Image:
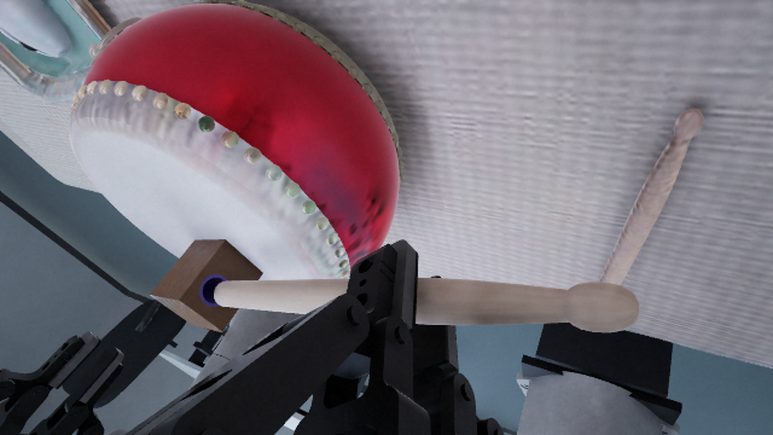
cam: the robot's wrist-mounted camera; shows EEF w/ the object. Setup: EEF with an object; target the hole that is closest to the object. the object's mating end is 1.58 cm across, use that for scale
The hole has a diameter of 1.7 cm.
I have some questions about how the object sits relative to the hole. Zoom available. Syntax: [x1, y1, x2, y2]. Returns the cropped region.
[160, 240, 290, 370]
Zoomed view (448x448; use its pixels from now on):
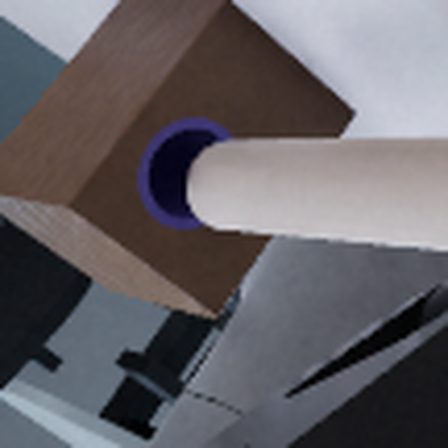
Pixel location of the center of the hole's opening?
[191, 173]
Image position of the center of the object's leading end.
[225, 184]
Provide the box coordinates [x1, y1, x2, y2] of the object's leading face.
[183, 142, 266, 227]
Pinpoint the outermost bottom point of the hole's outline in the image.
[181, 218]
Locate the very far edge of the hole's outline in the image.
[231, 179]
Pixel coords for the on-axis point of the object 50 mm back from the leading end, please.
[344, 189]
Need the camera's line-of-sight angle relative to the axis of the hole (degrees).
27.7°
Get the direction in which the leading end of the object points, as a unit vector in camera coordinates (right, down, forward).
[-0.65, 0.11, 0.75]
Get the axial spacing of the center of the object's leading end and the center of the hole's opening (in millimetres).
18.1 mm
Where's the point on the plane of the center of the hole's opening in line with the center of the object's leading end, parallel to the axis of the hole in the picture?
[178, 177]
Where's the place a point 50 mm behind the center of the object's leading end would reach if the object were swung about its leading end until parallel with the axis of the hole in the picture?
[381, 207]
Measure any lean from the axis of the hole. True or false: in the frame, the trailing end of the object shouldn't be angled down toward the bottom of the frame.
False
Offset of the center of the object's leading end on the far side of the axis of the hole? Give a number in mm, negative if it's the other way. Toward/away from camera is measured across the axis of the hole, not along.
-2.5
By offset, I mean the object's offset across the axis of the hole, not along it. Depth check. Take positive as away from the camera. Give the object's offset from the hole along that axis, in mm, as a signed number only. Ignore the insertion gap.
-2.5
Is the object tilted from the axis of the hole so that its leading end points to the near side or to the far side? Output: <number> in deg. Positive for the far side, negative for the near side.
8.1
